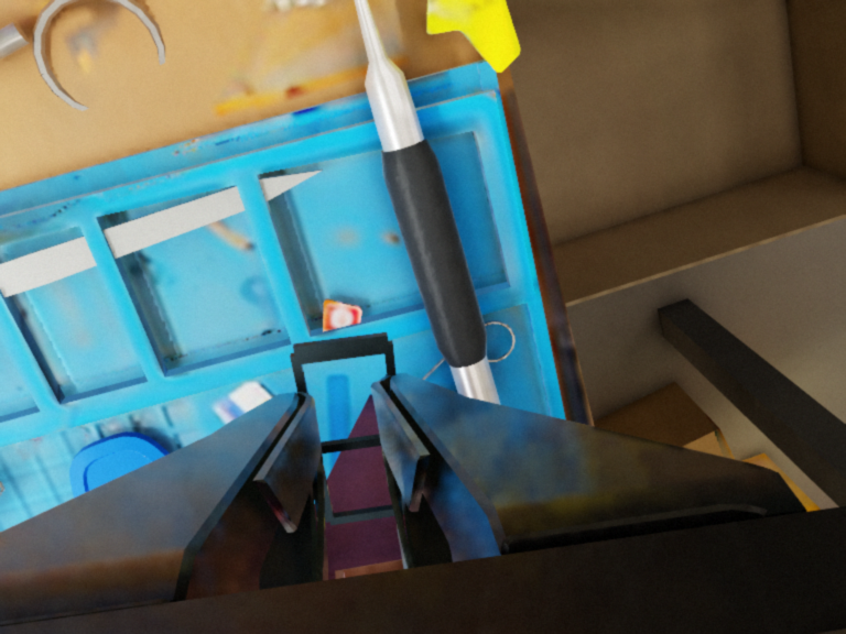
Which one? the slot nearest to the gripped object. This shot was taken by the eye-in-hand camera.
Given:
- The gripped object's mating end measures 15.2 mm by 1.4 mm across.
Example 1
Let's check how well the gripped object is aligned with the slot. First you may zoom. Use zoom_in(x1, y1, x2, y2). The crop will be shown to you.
zoom_in(240, 294, 580, 634)
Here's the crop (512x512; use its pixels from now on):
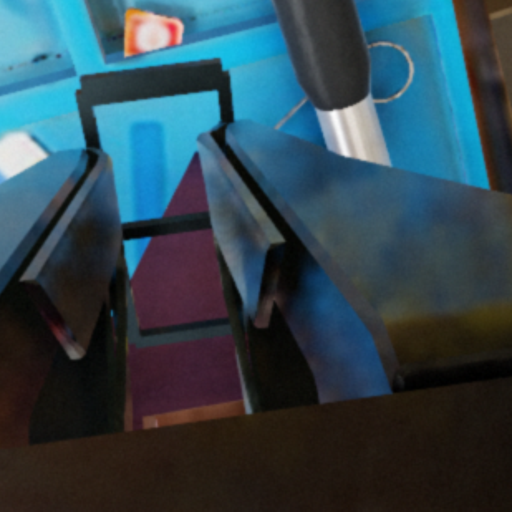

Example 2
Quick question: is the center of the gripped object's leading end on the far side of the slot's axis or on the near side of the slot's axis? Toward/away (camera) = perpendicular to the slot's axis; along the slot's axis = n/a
far side

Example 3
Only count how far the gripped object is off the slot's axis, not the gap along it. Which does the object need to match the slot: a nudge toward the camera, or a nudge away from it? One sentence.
It needs a nudge toward the camera.

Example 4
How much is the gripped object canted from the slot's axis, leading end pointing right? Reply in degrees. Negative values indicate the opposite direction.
-1

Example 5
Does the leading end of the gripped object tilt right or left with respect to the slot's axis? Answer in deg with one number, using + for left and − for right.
1

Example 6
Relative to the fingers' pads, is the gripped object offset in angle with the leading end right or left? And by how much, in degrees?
right, 1 degree

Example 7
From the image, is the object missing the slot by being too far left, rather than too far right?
Yes

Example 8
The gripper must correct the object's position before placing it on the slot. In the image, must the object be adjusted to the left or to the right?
To the right

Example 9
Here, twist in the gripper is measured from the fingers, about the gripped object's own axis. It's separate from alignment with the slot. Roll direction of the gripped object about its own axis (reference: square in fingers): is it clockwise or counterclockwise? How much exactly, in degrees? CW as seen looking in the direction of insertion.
clockwise, 1 degree

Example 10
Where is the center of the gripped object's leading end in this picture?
[192, 336]

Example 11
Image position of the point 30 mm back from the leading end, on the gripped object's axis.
[156, 94]

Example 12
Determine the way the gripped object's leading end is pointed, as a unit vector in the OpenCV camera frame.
[0.10, 0.93, 0.37]

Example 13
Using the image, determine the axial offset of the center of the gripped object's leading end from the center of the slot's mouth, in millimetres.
8 mm

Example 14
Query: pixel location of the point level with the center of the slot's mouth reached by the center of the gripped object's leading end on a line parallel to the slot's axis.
[202, 394]
